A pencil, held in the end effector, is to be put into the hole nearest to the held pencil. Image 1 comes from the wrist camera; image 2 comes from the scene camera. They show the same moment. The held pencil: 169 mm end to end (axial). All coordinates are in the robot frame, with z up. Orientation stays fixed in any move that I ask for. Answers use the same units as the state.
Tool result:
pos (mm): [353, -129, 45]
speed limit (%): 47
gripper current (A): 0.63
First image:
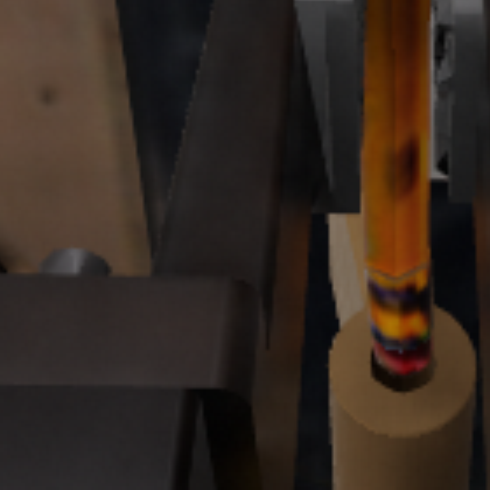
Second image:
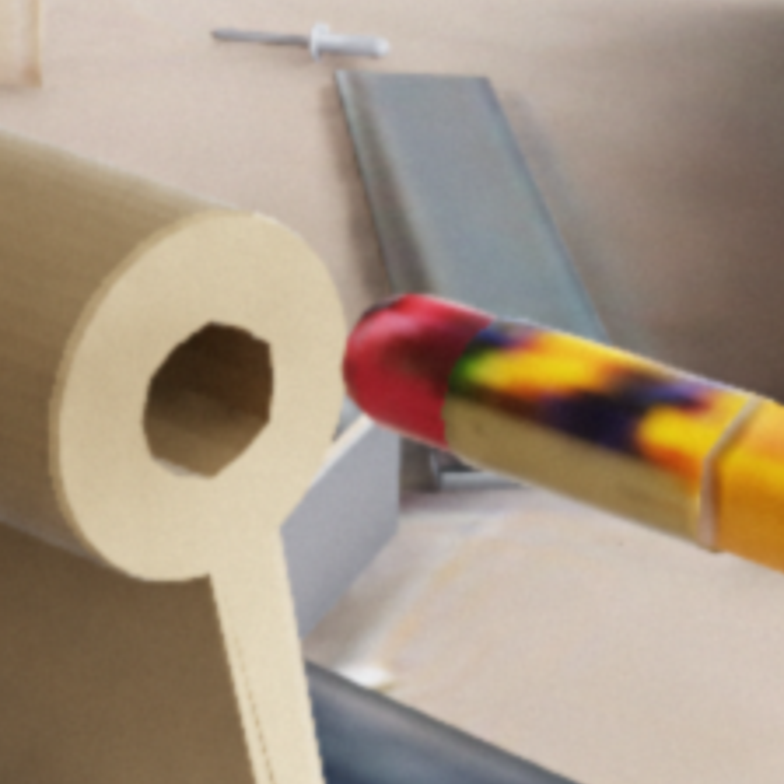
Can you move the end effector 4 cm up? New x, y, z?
[353, -129, 85]
